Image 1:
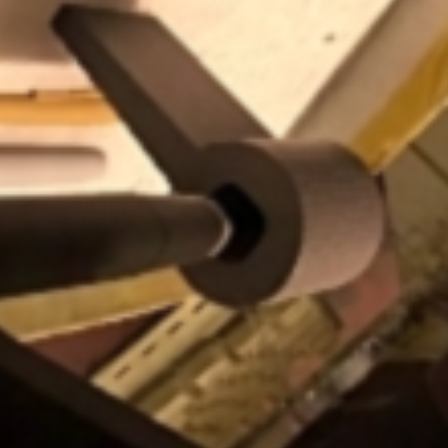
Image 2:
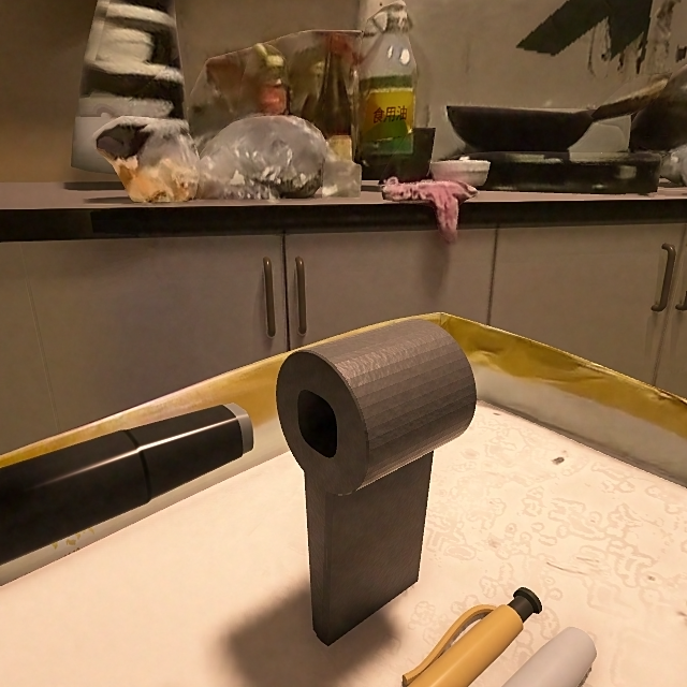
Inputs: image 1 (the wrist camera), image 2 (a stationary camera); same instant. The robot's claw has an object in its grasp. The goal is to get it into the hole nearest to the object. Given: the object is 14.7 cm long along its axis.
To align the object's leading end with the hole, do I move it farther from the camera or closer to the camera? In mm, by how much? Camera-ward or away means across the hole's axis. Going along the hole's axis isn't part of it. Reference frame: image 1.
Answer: Farther, 6 mm
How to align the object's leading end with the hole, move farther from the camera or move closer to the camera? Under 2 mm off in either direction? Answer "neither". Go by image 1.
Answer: Farther
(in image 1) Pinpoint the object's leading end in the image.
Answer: [207, 227]
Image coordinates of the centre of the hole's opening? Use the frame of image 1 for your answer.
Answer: [230, 223]
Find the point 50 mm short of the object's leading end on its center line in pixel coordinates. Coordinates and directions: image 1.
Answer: [46, 243]
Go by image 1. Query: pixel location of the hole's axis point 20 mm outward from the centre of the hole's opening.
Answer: [179, 230]
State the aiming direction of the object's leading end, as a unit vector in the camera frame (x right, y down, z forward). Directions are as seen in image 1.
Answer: [0.59, 0.09, 0.80]
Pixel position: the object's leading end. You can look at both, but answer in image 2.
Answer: [243, 425]
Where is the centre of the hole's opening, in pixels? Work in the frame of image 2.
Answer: [316, 423]
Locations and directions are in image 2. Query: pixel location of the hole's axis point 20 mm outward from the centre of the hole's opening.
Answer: [247, 450]
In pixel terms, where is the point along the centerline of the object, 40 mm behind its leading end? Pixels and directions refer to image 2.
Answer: [59, 493]
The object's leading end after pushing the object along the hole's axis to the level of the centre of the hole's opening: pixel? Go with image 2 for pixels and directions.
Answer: [305, 403]
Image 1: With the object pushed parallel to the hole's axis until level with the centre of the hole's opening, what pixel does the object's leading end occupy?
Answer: [252, 221]
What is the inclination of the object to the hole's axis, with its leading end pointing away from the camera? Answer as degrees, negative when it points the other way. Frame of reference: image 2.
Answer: -1
